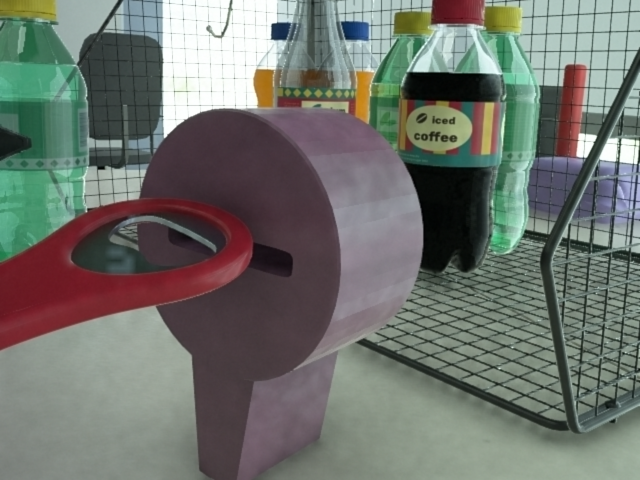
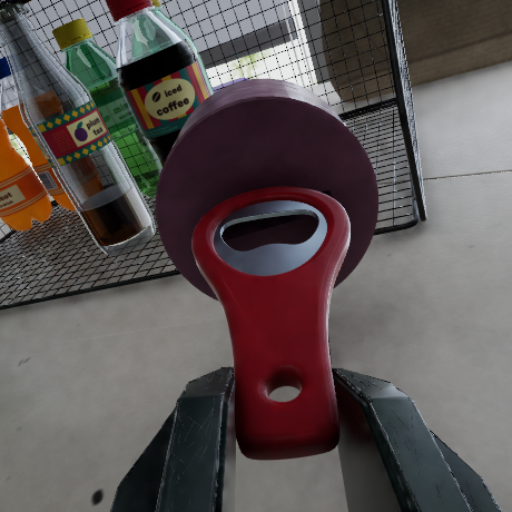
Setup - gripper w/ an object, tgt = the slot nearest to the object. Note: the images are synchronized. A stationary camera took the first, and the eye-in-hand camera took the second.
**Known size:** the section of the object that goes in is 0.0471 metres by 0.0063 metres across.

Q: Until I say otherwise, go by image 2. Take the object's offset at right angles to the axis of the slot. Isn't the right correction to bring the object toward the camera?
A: No
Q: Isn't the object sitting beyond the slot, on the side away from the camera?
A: No
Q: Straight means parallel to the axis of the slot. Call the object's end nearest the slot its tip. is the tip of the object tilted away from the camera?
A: no
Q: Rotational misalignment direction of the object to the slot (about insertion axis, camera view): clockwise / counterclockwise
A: clockwise
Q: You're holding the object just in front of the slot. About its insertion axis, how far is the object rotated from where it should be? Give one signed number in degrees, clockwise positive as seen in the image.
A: +8°
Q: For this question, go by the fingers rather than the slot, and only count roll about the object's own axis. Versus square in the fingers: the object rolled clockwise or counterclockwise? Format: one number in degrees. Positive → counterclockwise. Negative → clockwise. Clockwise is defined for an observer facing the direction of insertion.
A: 8
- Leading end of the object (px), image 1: (226,216)
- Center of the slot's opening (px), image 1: (226,247)
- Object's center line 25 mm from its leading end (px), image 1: (154,245)
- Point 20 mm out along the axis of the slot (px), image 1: (173,259)
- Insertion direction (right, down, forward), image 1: [0.59, -0.15, 0.79]
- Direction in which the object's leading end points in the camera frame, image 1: [0.63, -0.31, 0.71]
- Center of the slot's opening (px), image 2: (267,218)
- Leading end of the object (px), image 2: (266,192)
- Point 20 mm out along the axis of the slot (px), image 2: (270,241)
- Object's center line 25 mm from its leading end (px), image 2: (270,235)
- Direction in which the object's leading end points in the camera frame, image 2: [-0.04, -0.69, 0.72]
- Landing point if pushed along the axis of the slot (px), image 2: (266,189)
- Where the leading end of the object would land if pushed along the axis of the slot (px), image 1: (234,215)
